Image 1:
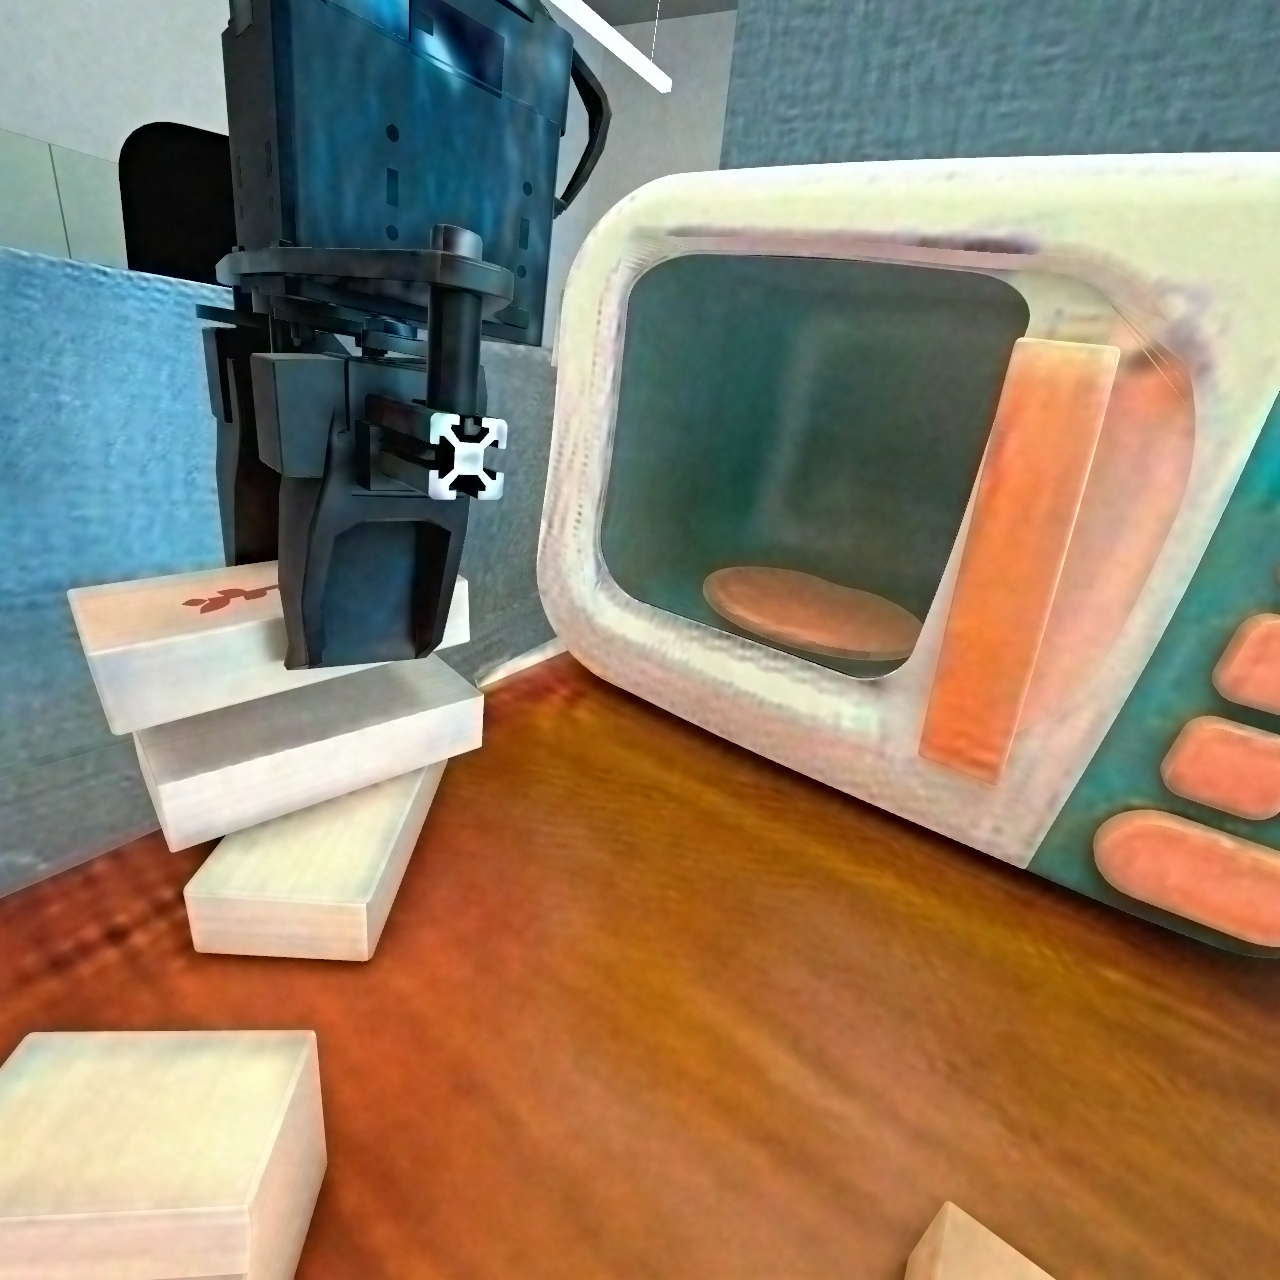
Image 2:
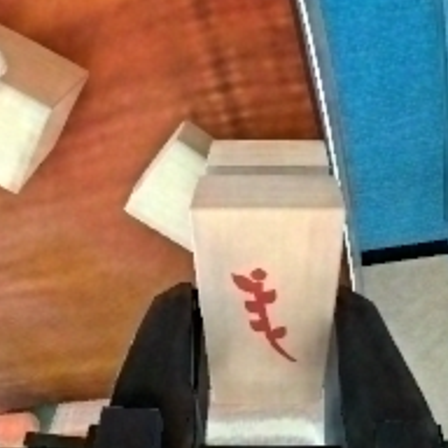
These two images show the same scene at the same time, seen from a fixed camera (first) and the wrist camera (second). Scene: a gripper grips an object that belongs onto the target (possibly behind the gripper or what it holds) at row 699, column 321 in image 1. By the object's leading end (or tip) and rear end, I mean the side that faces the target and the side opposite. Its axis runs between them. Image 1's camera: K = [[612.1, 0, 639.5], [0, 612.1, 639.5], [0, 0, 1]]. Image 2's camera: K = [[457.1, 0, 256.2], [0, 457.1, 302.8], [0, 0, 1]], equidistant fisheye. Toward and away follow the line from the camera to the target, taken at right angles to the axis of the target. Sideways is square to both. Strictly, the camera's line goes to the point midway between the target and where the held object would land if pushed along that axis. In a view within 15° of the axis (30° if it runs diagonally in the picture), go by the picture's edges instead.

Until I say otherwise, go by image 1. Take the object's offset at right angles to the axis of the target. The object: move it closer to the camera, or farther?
Farther
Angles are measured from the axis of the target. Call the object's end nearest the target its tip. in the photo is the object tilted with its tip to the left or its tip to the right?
right
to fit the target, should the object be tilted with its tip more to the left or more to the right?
left
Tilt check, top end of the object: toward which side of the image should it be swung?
Right
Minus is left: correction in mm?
3.8 mm
